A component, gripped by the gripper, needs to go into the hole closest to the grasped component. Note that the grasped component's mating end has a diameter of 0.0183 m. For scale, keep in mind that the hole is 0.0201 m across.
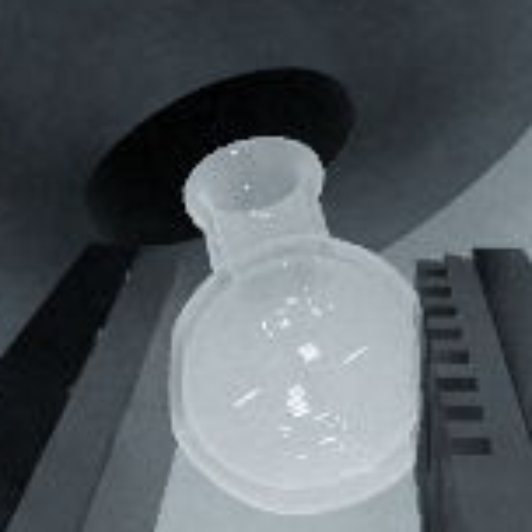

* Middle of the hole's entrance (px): (222, 163)

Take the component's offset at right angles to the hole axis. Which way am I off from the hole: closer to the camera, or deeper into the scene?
Deeper into the scene.

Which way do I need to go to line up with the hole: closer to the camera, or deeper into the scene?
Closer to the camera.
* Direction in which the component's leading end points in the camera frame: [-0.23, -0.91, 0.35]
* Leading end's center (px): (250, 176)

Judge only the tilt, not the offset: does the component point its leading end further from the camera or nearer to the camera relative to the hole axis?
Further

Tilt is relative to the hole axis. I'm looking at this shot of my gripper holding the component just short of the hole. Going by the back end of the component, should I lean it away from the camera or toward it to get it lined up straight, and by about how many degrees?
Away from the camera, 7°

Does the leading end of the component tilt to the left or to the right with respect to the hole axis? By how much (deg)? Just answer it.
Right, 9 deg

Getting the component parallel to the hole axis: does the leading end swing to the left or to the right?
Left
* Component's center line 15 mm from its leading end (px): (300, 364)
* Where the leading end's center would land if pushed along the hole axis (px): (245, 165)

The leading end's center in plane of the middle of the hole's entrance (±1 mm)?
Yes
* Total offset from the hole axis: 2.3 mm
